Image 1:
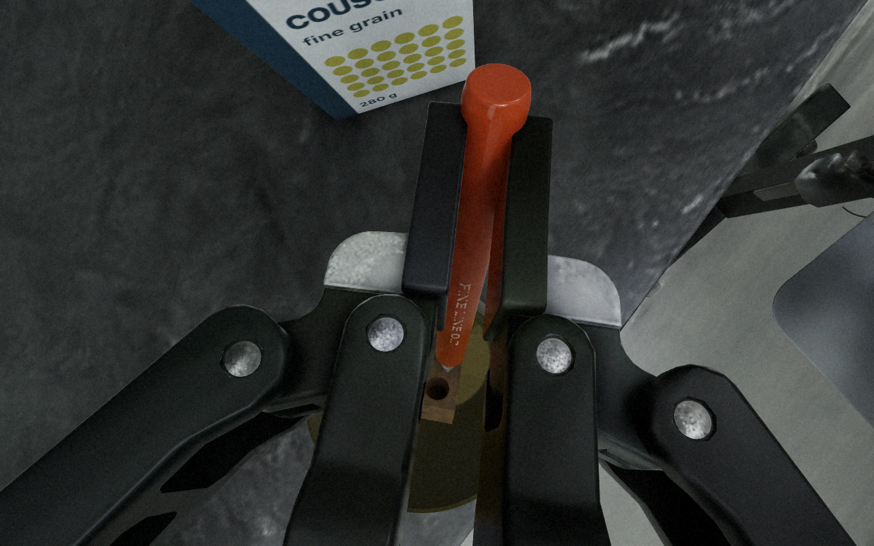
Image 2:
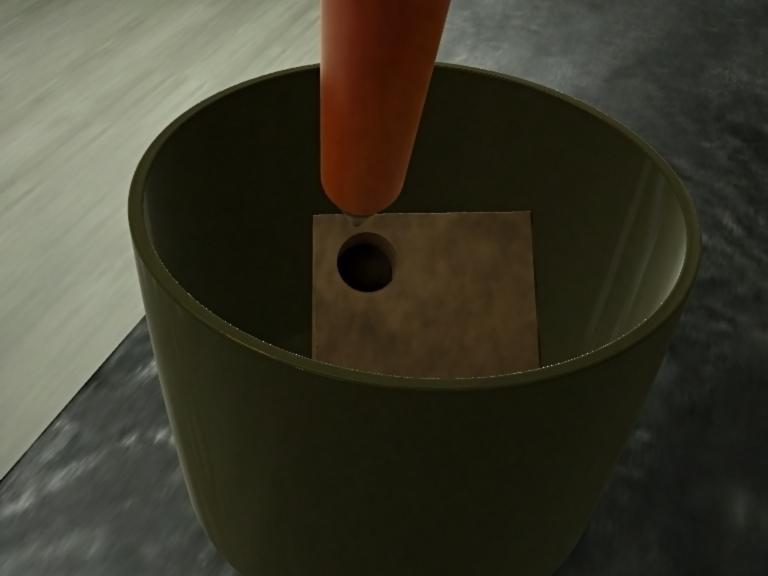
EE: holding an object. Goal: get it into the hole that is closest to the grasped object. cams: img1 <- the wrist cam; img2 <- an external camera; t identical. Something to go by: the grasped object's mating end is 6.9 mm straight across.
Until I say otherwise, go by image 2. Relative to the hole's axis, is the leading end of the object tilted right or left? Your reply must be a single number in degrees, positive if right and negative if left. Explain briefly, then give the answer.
Leading end at (356, 222)
50 mm back along its center line: (373, 91)
If it were straight, that would be at (378, 127)
The difference has a component of 4.8 px left
At about 8.8 px/mm, that's 4.8 / 8.8 = 0.5 mm
Its tail end leans asin(0.5 / 50) = 1° that way, so its leading end points right
Answer: 1
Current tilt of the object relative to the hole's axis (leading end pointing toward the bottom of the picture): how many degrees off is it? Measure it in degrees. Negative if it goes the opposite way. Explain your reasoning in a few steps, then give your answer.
Leading end at (356, 222)
50 mm back along its center line: (373, 91)
If it were straight, that would be at (378, 127)
The difference has a component of 36.3 px toward the top of the picture
At about 8.47 px/mm, that's 36.3 / 8.47 = 4.3 mm
Its tail end leans asin(4.3 / 50) = 5° that way, so its leading end points toward the bottom of the picture
Answer: 5
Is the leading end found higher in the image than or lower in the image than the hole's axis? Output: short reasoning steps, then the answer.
Leading end at (356, 222), hole at (367, 262)
Gap along the axis ≈ 27.1 mm
Pushed straight in, it lands at (349, 252)
Its miss has a component of 9.5 px toward the top of the picture
Scale that way ≈ 4.98 px/mm
Offset = 9.5 / 4.98 = 1.9 mm
Answer: higher
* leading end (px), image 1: (446, 371)
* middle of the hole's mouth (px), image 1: (437, 388)
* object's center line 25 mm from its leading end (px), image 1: (450, 350)
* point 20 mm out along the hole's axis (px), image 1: (439, 371)
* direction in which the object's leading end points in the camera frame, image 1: [-0.04, 0.51, 0.86]
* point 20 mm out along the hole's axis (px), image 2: (374, 242)
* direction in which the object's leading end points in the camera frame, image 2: [-0.07, 0.23, 0.97]
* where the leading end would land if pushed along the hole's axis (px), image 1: (443, 393)
